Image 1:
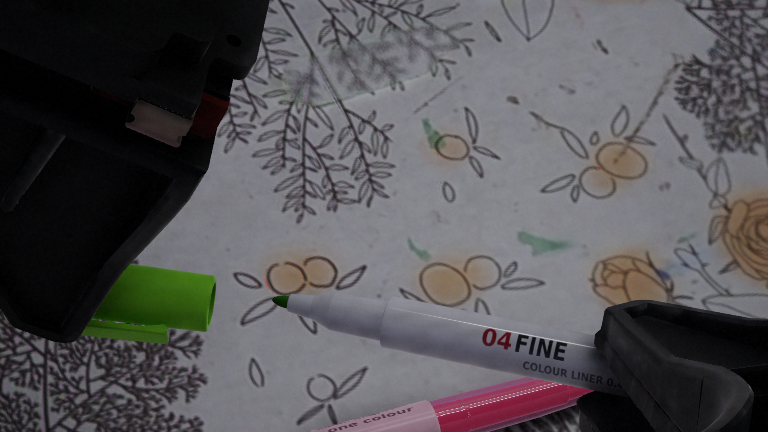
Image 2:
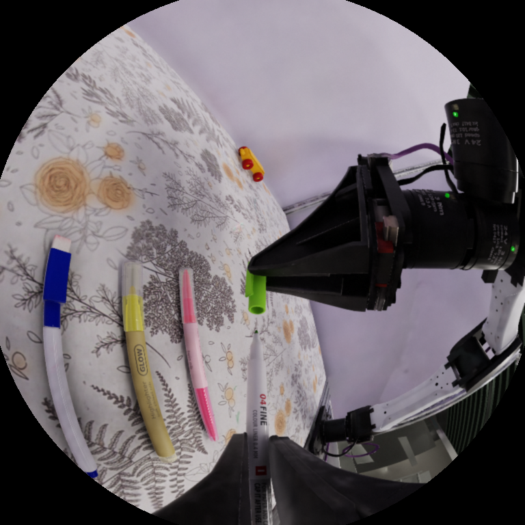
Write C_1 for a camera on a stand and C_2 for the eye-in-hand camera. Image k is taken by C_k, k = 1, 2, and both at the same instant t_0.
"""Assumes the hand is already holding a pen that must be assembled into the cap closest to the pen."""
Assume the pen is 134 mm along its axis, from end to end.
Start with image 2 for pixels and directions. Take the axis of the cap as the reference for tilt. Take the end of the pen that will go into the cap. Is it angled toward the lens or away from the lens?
Away from the lens

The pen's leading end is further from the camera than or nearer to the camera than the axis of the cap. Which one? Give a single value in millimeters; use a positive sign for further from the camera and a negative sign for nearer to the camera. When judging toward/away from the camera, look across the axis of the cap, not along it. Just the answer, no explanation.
5.9

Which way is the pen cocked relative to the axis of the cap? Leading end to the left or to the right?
left
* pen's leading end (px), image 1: [272, 299]
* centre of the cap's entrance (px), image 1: [211, 303]
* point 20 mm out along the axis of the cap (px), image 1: [313, 317]
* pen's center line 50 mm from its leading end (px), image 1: [519, 348]
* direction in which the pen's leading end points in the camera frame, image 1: [-0.96, -0.18, 0.22]
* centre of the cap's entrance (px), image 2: [256, 310]
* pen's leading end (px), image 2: [256, 330]
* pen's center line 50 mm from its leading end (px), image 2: [256, 408]
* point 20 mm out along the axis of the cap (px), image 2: [255, 339]
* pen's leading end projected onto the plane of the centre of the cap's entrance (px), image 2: [256, 314]
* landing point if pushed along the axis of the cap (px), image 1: [215, 291]

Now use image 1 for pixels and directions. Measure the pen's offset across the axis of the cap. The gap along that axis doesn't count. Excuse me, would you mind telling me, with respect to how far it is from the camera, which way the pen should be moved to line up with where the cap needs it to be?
Nearer the camera
